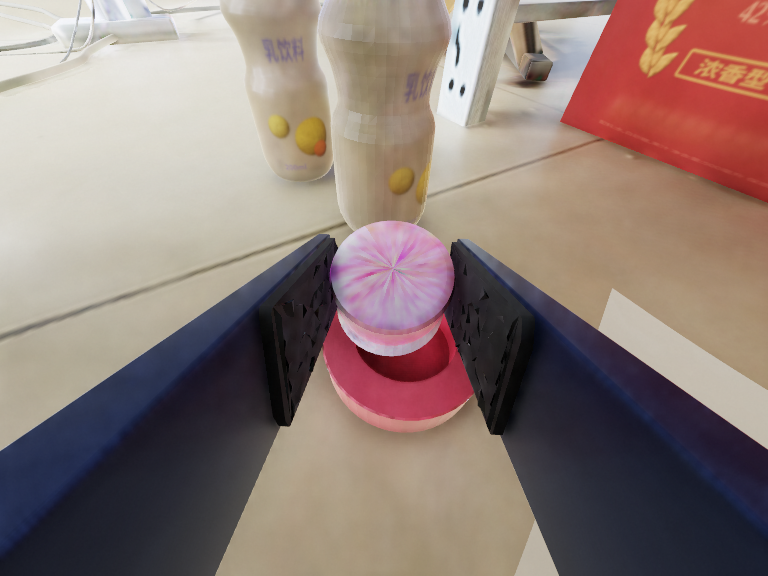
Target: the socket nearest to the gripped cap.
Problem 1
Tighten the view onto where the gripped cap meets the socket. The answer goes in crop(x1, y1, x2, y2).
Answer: crop(310, 200, 550, 440)
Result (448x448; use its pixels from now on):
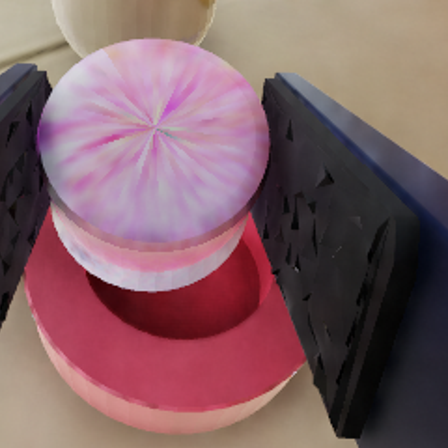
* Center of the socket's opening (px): (178, 243)
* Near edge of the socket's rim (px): (169, 339)
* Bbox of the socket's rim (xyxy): [81, 168, 275, 339]
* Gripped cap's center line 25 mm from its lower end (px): (155, 128)
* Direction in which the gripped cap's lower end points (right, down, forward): [-0.01, 0.42, 0.91]
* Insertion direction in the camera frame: [-0.02, 0.63, 0.78]
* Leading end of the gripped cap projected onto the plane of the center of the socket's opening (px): (147, 232)
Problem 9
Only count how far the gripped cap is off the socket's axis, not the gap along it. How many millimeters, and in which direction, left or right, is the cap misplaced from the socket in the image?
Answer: 6.9 mm, left
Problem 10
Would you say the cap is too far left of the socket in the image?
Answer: Yes
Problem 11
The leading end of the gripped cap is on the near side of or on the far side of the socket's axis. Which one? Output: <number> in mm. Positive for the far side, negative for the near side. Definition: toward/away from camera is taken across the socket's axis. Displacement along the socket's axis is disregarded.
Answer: 1.9
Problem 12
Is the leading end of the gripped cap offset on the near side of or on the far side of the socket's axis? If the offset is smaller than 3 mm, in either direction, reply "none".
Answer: none
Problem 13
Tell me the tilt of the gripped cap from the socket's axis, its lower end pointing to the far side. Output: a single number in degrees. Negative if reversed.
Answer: 14.3
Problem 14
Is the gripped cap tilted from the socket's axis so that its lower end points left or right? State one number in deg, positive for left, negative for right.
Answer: 1.3
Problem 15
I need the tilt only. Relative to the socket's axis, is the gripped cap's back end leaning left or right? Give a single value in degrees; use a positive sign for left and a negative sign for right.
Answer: -1.3
